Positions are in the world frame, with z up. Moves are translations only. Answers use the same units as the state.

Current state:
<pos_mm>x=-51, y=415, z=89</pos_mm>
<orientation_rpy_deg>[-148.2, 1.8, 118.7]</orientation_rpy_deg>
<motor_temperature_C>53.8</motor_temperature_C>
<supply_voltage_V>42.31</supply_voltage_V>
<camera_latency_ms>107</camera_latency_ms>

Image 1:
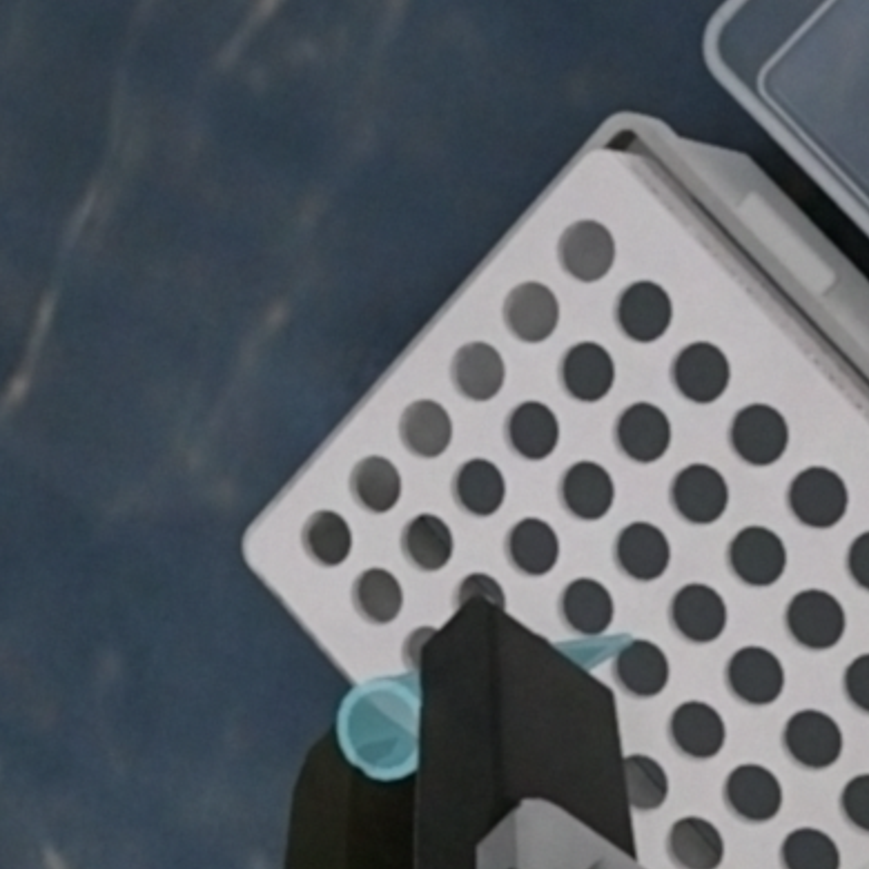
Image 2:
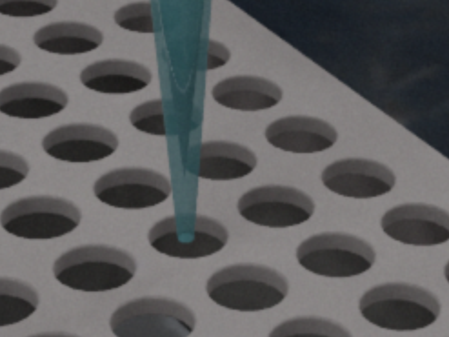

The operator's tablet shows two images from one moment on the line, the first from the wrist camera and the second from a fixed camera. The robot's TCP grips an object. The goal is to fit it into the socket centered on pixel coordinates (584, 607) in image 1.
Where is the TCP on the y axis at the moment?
415 mm
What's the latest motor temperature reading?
53.8 C
